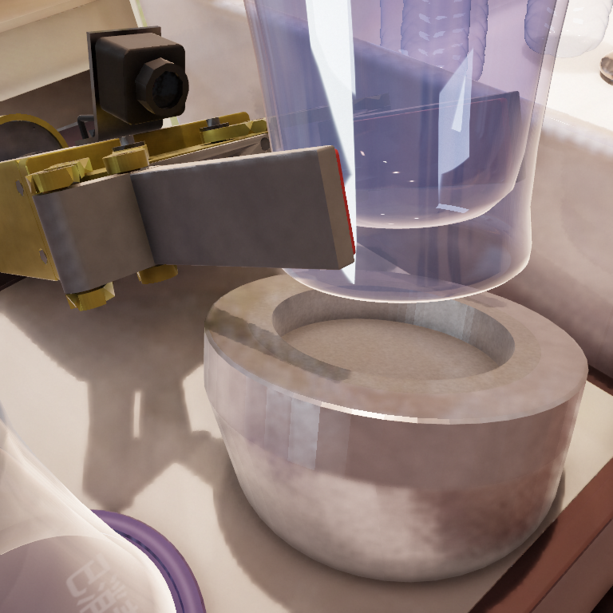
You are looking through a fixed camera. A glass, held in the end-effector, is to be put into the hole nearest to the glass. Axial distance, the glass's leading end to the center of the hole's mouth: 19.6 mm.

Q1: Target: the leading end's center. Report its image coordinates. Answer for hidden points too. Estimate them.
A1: (400,254)
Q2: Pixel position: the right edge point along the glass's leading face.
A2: (527,255)
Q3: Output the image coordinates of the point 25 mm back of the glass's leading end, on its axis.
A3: (400,155)
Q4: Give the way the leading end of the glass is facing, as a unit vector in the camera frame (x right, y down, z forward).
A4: [0.06, 0.90, 0.43]
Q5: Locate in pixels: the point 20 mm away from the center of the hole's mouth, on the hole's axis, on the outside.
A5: (400,252)
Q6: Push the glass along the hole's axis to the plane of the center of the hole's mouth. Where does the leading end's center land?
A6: (391,325)
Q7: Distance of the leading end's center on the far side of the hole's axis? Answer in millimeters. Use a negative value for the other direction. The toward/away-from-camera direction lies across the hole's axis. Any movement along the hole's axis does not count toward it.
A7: -0.9
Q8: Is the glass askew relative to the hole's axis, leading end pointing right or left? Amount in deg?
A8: Right, 6°
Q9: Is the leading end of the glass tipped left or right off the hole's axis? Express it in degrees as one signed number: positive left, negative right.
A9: -6
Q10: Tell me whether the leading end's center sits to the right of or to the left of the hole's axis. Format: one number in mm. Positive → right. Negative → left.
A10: 0.0
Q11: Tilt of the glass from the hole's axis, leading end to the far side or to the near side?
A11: Far side
